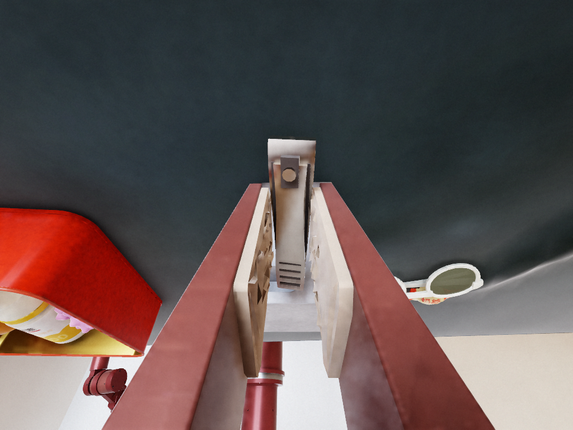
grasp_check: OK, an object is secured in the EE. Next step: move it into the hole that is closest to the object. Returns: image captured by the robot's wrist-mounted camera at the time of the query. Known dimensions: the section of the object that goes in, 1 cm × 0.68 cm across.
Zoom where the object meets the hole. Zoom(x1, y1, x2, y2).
zoom(160, 180, 360, 380)
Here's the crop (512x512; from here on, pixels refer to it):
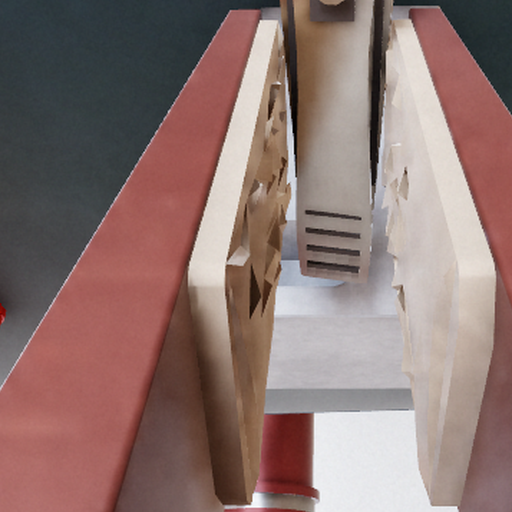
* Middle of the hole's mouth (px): (301, 251)
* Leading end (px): (336, 267)
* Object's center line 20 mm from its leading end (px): (336, 167)
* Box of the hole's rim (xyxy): [253, 219, 347, 286]
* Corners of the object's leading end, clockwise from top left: (308, 247), (370, 254), (366, 288), (300, 280)
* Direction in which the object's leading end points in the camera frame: [0.01, 0.80, 0.60]
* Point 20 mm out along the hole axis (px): (294, 188)
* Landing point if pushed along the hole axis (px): (336, 297)
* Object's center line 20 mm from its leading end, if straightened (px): (335, 194)
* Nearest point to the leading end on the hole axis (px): (298, 219)
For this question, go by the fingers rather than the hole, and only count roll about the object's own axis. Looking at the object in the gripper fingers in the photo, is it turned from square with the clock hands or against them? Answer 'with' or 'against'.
with
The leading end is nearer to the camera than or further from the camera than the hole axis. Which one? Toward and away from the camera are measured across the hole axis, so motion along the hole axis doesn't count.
Nearer
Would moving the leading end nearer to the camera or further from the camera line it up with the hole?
Further
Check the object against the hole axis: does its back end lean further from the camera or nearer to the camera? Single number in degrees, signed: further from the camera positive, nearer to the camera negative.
12
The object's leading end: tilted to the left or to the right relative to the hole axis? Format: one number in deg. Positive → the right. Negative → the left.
-1
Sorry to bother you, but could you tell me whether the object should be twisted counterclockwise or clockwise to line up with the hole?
Counterclockwise
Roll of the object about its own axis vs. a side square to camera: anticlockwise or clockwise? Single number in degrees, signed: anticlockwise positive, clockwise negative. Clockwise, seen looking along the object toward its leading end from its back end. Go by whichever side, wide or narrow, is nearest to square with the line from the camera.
-8
